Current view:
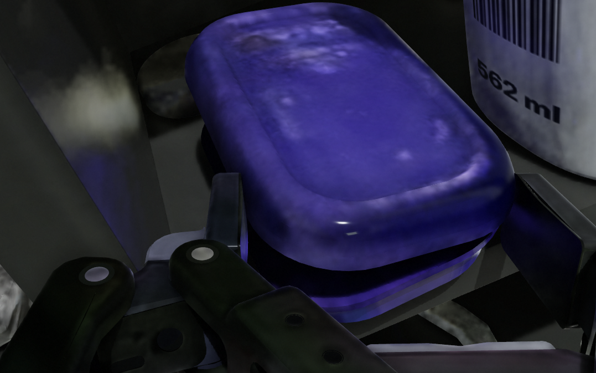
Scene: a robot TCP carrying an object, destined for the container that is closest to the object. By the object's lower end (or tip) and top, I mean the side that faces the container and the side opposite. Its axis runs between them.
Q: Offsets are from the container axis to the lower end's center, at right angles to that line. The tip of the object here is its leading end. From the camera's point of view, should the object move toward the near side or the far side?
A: Toward the far side.

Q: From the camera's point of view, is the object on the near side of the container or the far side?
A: The near side.

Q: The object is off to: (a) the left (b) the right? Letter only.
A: b

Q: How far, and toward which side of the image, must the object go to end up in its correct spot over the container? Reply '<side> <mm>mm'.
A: left 3.0mm

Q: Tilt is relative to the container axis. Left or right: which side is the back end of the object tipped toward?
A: Right

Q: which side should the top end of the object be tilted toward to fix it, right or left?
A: left
